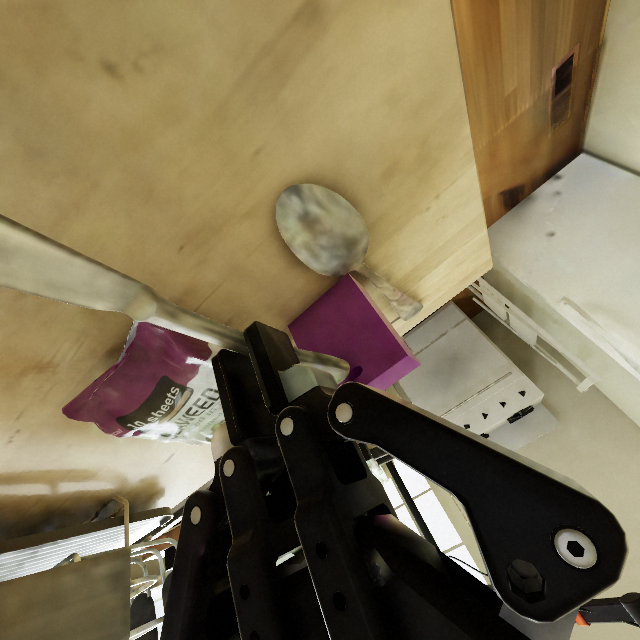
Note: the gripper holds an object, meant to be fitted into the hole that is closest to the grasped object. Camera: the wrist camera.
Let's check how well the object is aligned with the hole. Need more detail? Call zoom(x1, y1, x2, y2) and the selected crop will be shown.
zoom(280, 320, 380, 420)
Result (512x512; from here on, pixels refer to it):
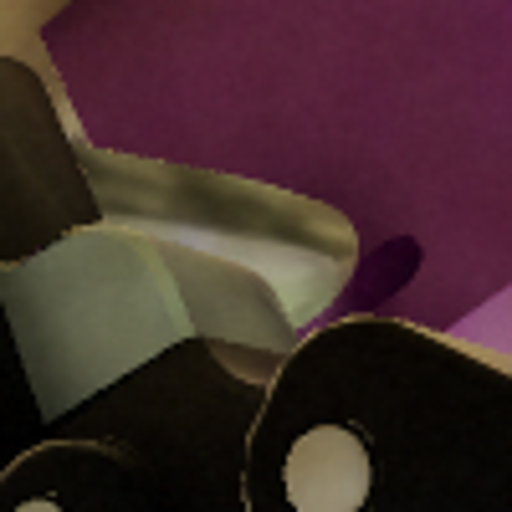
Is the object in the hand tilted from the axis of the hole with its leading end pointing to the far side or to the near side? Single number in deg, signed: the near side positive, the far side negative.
2
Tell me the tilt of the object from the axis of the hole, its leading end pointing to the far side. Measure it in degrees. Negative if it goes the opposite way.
-2
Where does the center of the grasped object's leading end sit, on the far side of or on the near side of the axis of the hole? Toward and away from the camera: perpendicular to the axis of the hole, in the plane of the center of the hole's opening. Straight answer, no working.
far side
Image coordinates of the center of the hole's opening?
[334, 308]
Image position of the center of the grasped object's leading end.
[314, 303]
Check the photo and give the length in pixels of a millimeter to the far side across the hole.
7.2
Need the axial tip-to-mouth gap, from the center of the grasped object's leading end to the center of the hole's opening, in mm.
1.4
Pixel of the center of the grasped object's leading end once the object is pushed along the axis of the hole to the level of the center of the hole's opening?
[319, 305]
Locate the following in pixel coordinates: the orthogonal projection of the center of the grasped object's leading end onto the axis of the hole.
[328, 307]
